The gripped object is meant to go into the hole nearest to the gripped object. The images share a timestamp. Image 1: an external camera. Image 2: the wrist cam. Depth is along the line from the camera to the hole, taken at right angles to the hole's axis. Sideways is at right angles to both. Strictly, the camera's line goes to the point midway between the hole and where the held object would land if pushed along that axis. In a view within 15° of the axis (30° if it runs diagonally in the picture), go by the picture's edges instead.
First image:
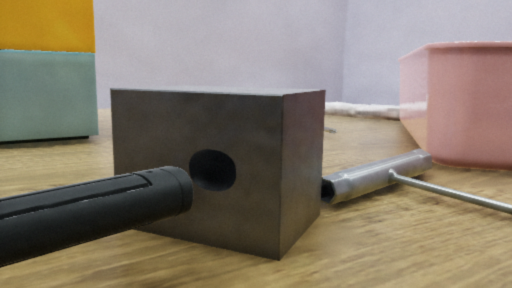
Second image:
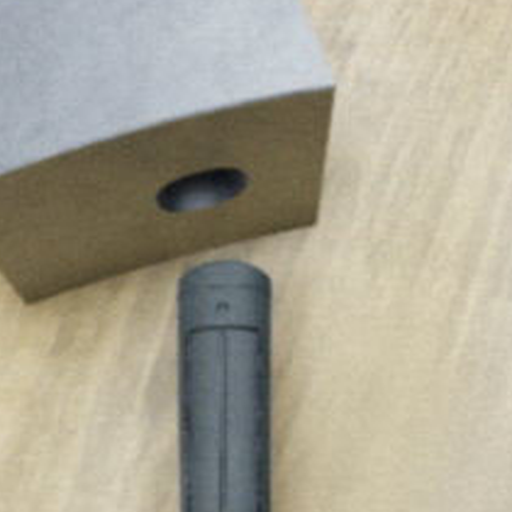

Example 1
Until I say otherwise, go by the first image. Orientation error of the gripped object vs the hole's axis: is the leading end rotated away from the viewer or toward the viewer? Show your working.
If it were straight, the gripped object would be seen about 38° from end-on
It's seen about 51° from end-on
Its tail end leans 51 - 38 = 13° away from the viewer, so its leading end points toward the viewer
So: Toward
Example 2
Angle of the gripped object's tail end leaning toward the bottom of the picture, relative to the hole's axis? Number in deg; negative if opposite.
-8
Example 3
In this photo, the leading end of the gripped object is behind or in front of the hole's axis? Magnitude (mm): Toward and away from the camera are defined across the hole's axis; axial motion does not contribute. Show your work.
The first image: leading end at [178, 189], hole at [211, 170]
The second image: leading end at [225, 273], hole at [202, 190]
Let g be the gap along the axis, d the offset away from the first image's camera, and s the offset downward in the first image
s ≈ 1.4 mm
In the first image it looks 11.7 mm out along the axis: 0.55 g + 0.84 d - 0.01 s = 11.7
In the second image it looks 17.8 mm out along the axis: 0.86 g + 0.19 d + 0.48 s = 17.8
Solving: g = 19.7 mm, d = 1.1 mm
So: 1.1 mm behind
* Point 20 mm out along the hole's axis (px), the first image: [178, 183]
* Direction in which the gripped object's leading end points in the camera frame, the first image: [0.63, -0.10, 0.77]
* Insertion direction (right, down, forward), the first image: [0.41, -0.15, 0.90]
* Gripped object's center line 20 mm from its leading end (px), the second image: [224, 364]
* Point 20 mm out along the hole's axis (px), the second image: [226, 270]
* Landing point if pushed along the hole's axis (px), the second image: [201, 194]
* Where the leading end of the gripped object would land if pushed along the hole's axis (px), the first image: [211, 175]
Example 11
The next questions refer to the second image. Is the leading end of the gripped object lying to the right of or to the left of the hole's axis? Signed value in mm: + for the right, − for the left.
-0.4
